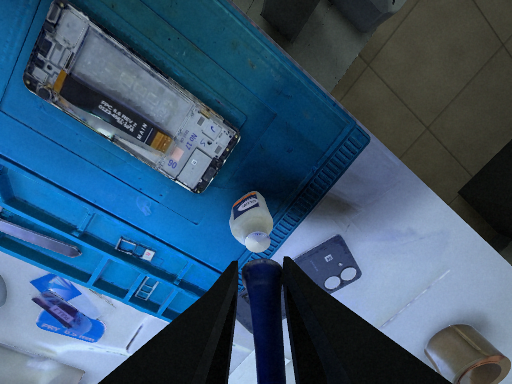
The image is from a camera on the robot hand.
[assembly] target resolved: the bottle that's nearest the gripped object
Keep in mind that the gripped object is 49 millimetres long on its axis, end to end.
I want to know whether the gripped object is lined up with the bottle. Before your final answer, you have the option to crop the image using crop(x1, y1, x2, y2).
crop(160, 174, 370, 384)
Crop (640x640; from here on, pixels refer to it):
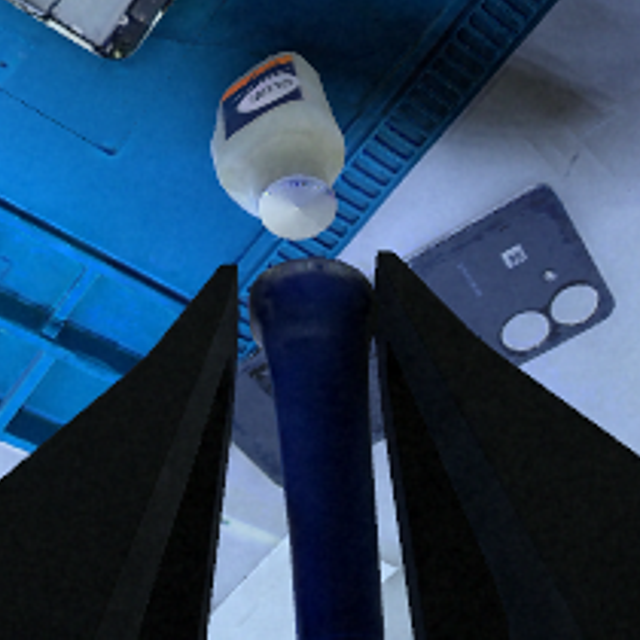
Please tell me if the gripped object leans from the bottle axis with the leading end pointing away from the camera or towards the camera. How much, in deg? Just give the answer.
10° towards
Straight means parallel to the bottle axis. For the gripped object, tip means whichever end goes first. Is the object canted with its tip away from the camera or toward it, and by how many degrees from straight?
Tip toward the camera, 10°
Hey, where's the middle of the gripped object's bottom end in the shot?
(311, 297)
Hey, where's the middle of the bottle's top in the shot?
(297, 208)
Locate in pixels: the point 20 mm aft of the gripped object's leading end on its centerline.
(321, 407)
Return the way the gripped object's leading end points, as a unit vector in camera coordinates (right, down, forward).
[-0.05, -0.48, 0.88]
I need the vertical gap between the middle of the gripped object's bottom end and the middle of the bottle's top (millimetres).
29
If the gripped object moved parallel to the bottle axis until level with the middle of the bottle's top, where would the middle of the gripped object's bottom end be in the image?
(296, 209)
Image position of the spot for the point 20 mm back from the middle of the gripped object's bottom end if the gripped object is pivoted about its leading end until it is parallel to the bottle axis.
(326, 390)
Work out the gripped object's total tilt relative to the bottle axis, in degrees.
11
